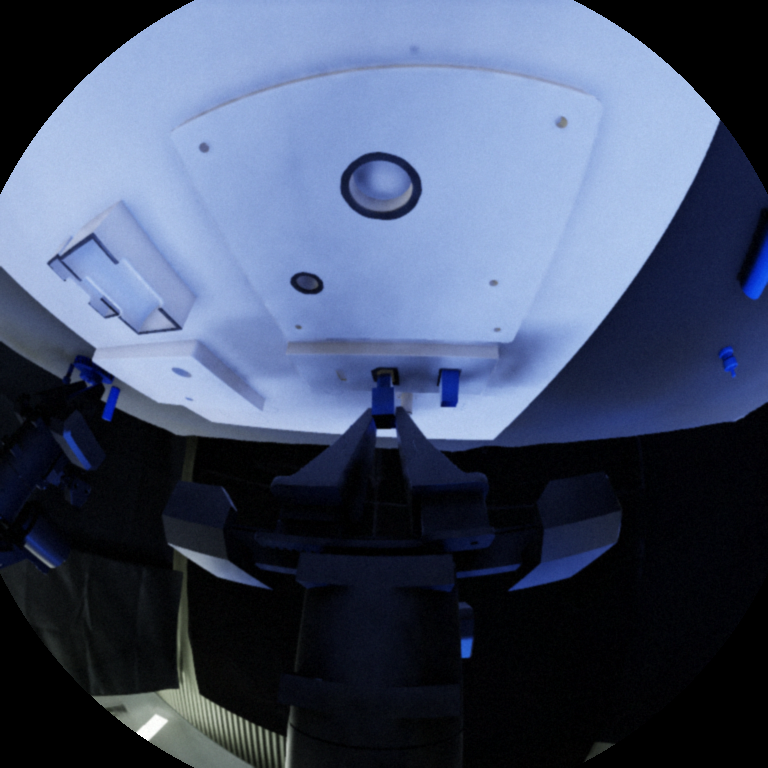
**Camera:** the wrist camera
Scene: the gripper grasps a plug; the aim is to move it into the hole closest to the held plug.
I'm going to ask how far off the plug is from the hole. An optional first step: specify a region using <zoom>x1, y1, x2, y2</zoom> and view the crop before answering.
<zoom>340, 340, 440, 440</zoom>
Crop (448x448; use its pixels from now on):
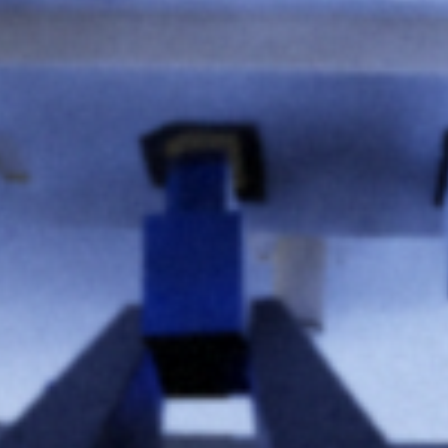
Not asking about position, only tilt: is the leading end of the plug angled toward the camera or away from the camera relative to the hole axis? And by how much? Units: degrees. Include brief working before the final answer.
If it were straight, the plug would be seen about 65° from end-on
It's seen about 59° from end-on
Its rear end leans 65 - 59 = 6° toward the camera, so its leading end points away from the camera
So: Away, 6°
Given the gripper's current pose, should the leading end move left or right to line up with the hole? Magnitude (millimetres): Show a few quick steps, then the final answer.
Leading end at [202, 183], hole at [206, 163]
Gap along the axis ≈ 2.0 mm
Pushed straight in, it lands at [203, 169]
Its miss has a component of 2.7 px left
Scale that way ≈ 7.54 px/mm
Offset = 2.7 / 7.54 = 0.4 mm
So: Right, 0.4 mm
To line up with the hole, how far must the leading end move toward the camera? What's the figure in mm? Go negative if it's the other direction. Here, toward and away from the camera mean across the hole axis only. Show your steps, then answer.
Leading end at [202, 183], hole at [206, 163]
Gap along the axis ≈ 2.0 mm
Pushed straight in, it lands at [203, 169]
Its miss has a component of 6.2 px away from the camera
Scale that way ≈ 3.21 px/mm
Offset = 6.2 / 3.21 = 1.9 mm
So: 1.9
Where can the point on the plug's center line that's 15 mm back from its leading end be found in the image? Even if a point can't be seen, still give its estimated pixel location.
[202, 284]
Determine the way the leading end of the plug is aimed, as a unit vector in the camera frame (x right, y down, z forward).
[0.00, -0.86, 0.51]
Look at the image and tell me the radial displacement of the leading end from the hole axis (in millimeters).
2.0 mm
